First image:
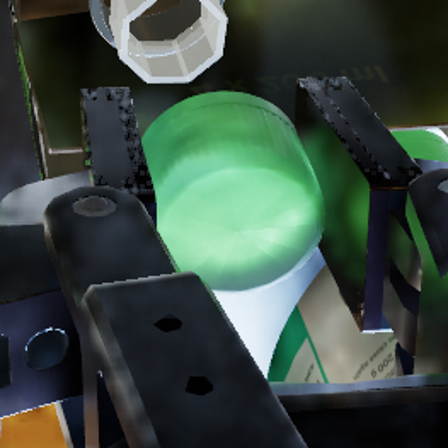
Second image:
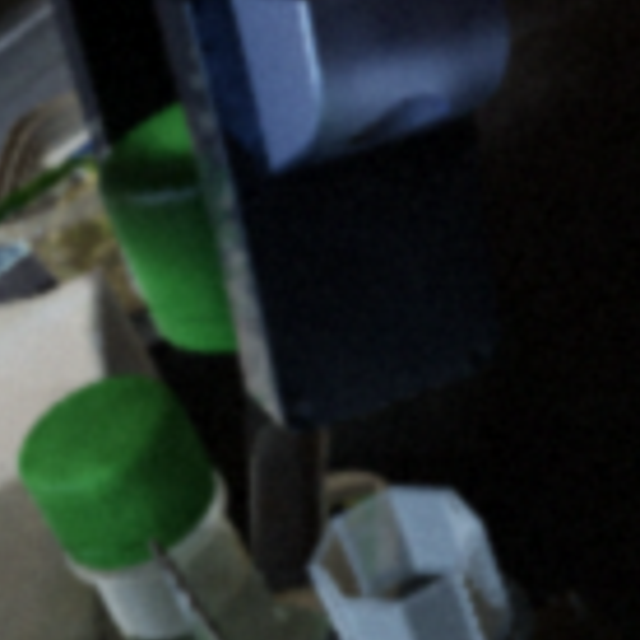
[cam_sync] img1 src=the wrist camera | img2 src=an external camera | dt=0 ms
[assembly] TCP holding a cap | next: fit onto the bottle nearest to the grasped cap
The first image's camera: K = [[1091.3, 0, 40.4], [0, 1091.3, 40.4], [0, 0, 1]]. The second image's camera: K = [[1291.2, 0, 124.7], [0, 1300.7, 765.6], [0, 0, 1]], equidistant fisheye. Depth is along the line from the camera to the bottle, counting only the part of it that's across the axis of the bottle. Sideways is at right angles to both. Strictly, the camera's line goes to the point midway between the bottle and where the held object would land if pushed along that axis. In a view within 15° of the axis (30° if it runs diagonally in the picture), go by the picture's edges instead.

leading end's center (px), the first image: (217, 162)
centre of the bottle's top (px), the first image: (173, 38)
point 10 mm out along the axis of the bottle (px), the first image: (184, 67)
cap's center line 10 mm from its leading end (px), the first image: (229, 201)
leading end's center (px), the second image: (282, 279)
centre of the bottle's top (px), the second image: (394, 546)
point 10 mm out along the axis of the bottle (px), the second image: (369, 480)
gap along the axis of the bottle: 36.5 mm
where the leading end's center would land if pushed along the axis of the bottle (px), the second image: (388, 545)
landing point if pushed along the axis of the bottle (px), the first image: (170, 41)
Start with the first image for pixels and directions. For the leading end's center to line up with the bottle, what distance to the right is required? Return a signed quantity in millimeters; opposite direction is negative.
0.6
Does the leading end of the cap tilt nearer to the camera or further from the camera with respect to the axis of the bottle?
further
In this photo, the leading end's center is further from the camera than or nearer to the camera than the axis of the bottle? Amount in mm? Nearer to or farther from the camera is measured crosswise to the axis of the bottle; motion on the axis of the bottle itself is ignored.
0.3 mm further
